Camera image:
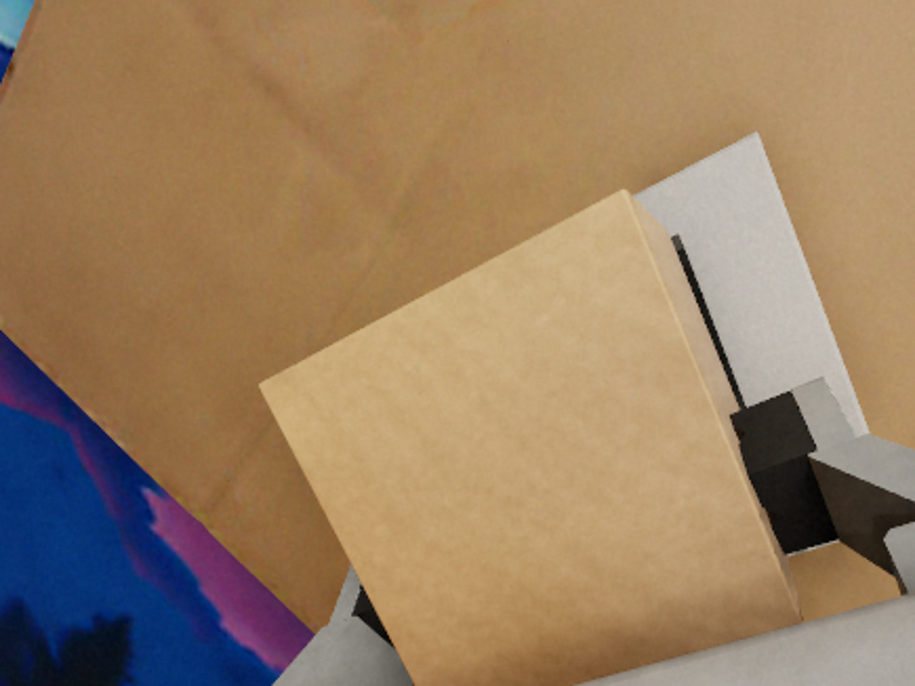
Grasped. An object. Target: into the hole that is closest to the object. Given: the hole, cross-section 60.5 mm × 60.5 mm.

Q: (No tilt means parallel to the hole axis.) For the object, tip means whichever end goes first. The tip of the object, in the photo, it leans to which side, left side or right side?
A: left

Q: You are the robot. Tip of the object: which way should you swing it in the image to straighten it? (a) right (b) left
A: a

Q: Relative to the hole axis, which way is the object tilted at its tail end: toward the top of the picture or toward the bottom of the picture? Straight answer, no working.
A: Down

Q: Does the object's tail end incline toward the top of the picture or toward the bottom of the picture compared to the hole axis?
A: Down
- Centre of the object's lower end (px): (594, 417)
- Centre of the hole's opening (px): (605, 413)
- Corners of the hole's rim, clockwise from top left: (448, 345), (678, 233), (778, 488), (543, 567)

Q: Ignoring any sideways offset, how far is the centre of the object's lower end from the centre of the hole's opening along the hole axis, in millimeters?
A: Hard to tell when looking along the axis: probably 1 to 18 mm. A look from the side would help.
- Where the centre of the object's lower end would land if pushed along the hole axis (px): (602, 412)
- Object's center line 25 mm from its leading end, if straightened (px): (566, 434)
